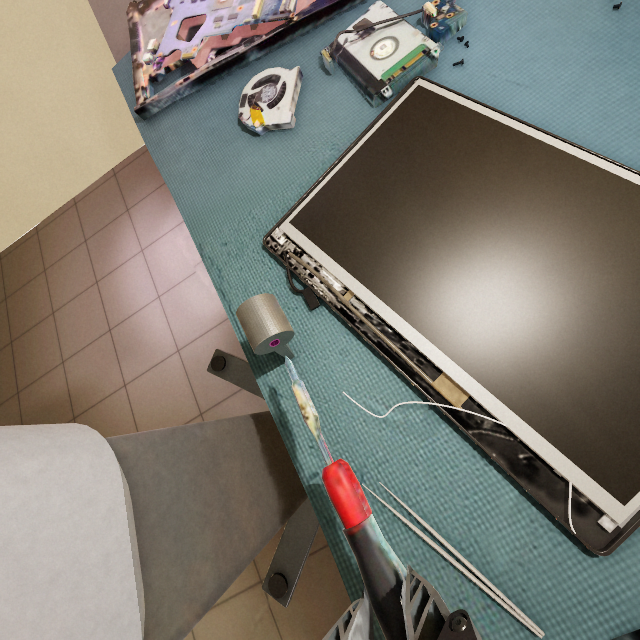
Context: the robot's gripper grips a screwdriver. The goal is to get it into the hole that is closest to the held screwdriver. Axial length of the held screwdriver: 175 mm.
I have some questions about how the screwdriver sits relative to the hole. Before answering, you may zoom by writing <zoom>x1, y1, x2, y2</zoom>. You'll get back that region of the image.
<zoom>250, 320, 350, 420</zoom>
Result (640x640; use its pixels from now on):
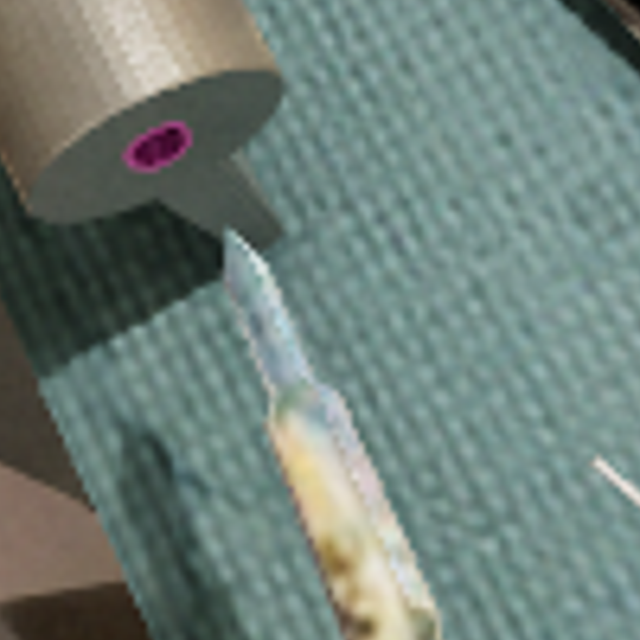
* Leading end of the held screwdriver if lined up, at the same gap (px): (203, 232)
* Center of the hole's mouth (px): (159, 147)
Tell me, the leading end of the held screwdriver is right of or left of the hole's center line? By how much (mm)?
Right, 2.2 mm
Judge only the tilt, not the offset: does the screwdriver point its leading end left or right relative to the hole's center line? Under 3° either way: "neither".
neither
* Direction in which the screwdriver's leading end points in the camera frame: [-0.47, -0.78, 0.42]
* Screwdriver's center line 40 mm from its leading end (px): (396, 570)
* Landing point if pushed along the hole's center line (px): (183, 149)
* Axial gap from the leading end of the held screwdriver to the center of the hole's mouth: 10.7 mm
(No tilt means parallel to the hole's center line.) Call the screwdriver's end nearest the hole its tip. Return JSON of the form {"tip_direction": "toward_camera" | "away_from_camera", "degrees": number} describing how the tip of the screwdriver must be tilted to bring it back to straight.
{"tip_direction": "toward_camera", "degrees": 5}
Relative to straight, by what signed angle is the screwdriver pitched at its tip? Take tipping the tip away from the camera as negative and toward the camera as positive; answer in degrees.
-5°
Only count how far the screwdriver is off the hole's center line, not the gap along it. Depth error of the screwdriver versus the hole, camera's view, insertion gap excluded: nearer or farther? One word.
farther
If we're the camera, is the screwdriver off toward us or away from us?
away from us
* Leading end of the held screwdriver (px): (226, 232)
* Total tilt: 5°
